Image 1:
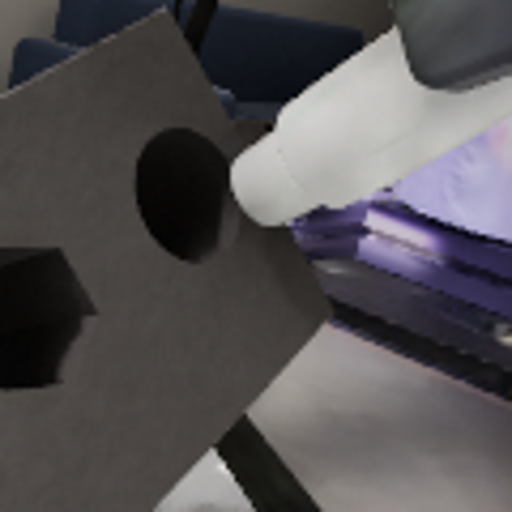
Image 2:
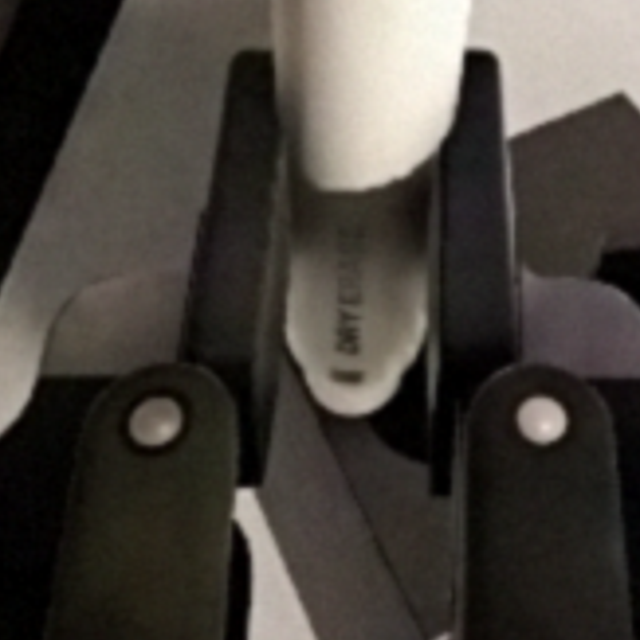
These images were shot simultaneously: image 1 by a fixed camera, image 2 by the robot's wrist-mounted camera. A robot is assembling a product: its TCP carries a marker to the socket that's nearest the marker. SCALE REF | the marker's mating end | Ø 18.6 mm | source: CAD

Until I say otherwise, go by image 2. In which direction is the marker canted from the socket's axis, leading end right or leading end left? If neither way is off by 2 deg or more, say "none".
none

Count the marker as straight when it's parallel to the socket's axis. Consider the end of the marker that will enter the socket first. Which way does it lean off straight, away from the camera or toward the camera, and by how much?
Away from the camera, 10°

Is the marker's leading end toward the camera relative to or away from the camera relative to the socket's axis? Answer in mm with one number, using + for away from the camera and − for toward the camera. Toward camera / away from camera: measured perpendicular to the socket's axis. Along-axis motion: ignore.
-0.2
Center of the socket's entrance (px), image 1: [190, 194]
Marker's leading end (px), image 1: [259, 190]
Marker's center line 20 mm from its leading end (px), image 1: [346, 137]
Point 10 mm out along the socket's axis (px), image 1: [233, 179]
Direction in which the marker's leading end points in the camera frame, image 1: [-0.57, 0.44, 0.69]
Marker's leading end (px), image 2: [354, 367]
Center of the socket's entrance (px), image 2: [439, 386]
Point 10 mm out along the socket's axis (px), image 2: [443, 341]
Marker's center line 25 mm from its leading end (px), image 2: [358, 279]
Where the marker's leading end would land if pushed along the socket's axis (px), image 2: [353, 383]
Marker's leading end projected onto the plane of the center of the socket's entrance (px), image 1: [243, 195]
